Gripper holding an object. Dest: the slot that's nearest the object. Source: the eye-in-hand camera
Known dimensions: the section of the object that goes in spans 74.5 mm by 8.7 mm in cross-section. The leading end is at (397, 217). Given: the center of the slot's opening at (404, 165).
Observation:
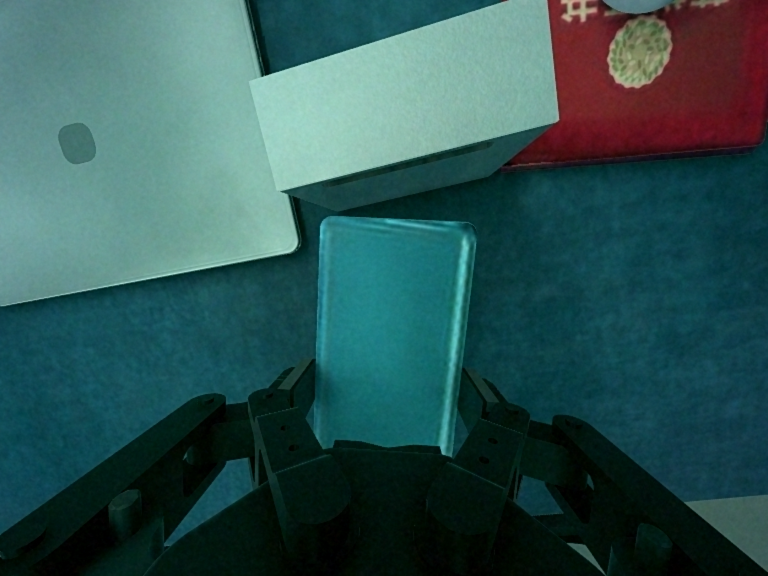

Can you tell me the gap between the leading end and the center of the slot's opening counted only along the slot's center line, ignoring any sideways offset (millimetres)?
20.7

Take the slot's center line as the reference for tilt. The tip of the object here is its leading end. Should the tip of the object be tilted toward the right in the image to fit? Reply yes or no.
no

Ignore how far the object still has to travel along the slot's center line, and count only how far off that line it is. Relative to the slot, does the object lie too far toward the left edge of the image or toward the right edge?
It lies too far toward the left edge.

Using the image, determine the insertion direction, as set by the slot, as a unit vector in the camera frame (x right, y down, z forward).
[-0.20, -0.97, -0.15]

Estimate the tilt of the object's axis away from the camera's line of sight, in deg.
86

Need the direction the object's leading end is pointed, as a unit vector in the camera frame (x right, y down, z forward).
[0.03, -0.99, -0.17]

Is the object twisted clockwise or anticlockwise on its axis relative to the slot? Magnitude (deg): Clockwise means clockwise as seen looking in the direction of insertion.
5 degrees clockwise

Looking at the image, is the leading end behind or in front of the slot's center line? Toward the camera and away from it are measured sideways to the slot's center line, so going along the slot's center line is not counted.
behind

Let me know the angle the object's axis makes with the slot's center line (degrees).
13
